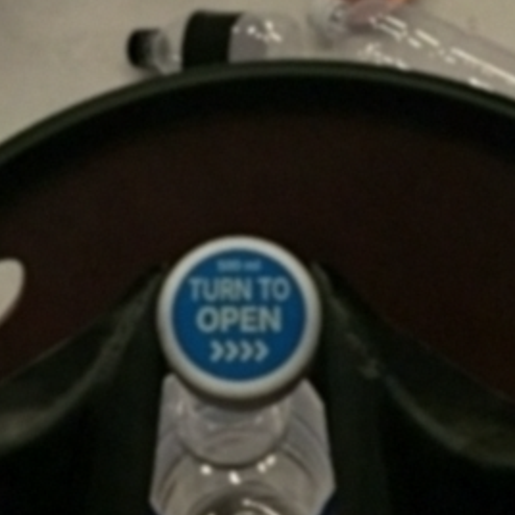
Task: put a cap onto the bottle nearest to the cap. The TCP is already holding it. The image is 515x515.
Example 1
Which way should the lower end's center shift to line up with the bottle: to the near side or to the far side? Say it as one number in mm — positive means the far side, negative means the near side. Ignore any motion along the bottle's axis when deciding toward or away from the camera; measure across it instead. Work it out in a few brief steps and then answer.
Lower end at [240, 332], bottle at [227, 379]
Gap along the axis ≈ 30.1 mm
Pushed straight on, it lands at [245, 394]
Its miss has a component of 16.8 px to the near side
Scale that way ≈ 4.04 px/mm
Offset = 16.8 / 4.04 = 4.2 mm
=> 4.2

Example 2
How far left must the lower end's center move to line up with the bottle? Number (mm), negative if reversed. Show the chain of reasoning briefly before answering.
Lower end at [240, 332], bottle at [227, 379]
Gap along the axis ≈ 30.1 mm
Pushed straight on, it lands at [245, 394]
Its miss has a component of 15.8 px right
Scale that way ≈ 4.25 px/mm
Offset = 15.8 / 4.25 = 3.7 mm
=> 3.7

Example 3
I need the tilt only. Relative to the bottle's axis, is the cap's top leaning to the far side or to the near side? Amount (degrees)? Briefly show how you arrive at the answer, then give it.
Lower end at [240, 332]
10 mm back along its center line: [239, 319]
If it were straight, that would be at [238, 307]
The difference has a component of 11.6 px to the near side
At about 4.67 px/mm, that's 11.6 / 4.67 = 2.5 mm
Its top leans asin(2.5 / 10) = 14° that way, so its lower end points to the far side
=> near side, 14°
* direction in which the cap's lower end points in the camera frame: [0.05, 0.44, 0.90]
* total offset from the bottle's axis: 5.6 mm
